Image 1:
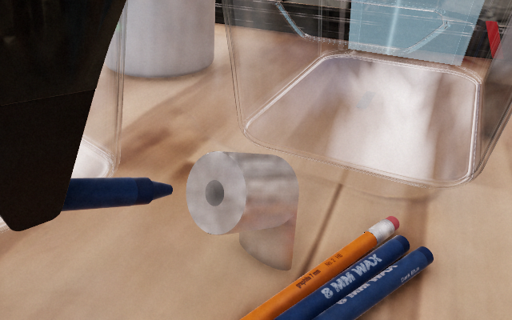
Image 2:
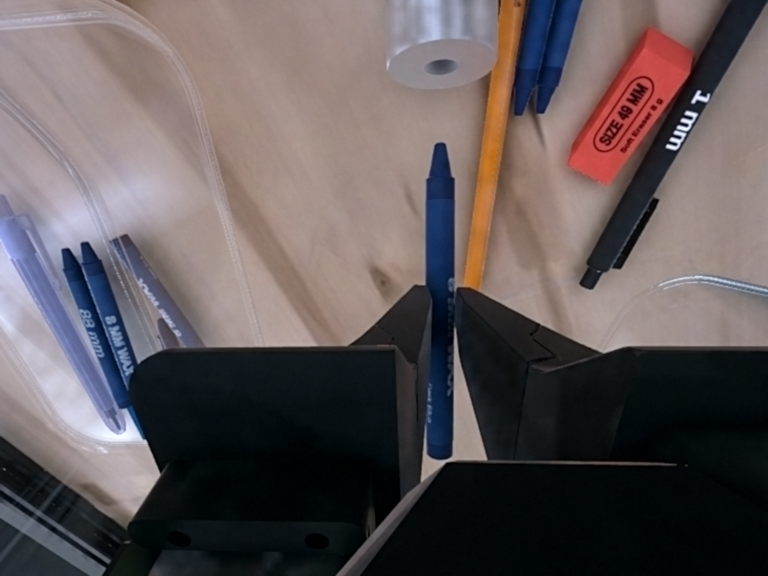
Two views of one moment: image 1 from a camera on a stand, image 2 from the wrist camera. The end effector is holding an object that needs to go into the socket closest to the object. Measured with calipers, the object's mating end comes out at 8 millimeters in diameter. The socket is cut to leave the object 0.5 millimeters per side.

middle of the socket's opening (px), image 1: (214, 193)
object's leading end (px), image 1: (170, 189)
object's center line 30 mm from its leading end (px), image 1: (79, 193)
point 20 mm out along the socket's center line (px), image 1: (169, 195)
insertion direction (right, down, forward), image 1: [0.62, 0.03, 0.78]
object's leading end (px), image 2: (440, 143)
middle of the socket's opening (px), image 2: (441, 67)
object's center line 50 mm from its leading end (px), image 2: (439, 326)
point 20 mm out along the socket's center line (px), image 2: (441, 145)
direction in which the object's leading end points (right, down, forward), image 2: [-0.02, -0.99, -0.13]
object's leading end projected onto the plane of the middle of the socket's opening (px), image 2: (439, 64)
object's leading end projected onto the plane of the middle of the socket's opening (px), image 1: (214, 188)
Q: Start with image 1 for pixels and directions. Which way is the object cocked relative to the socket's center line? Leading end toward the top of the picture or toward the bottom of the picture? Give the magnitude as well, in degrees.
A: up, 1°
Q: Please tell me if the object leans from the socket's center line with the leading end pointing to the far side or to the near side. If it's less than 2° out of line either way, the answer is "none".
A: none
